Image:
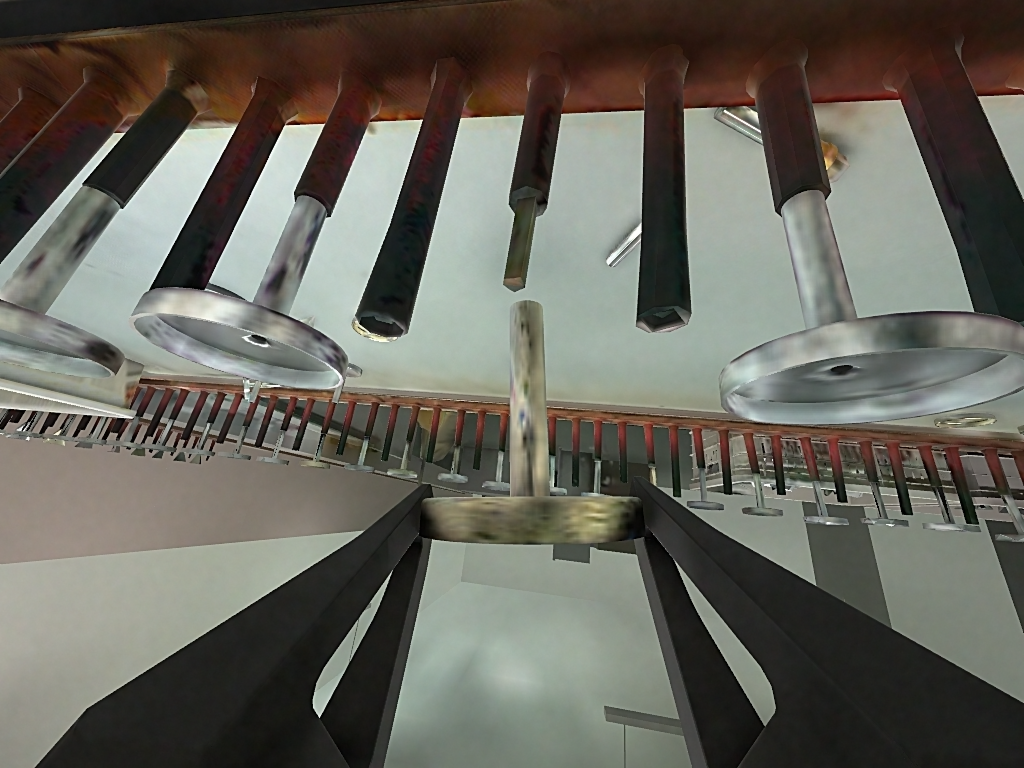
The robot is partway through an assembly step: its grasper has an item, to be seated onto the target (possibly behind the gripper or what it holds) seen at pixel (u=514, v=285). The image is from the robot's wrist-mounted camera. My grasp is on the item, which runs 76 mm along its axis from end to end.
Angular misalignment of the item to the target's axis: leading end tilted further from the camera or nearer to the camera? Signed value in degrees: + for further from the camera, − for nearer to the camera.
-1
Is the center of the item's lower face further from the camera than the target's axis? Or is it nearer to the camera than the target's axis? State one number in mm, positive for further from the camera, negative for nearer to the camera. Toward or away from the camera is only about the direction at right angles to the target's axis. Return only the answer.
4.4
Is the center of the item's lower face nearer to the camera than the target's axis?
no
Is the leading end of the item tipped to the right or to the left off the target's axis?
left
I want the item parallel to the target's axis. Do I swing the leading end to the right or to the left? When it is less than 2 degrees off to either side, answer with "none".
right
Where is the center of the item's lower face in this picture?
(526, 309)
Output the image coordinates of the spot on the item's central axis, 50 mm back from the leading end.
(528, 444)
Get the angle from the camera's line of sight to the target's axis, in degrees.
54 degrees
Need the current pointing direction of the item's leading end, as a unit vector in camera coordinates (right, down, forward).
[0.00, -0.95, 0.33]
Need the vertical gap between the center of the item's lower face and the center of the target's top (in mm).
6.7 mm
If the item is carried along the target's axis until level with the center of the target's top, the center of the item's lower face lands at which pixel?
(527, 294)
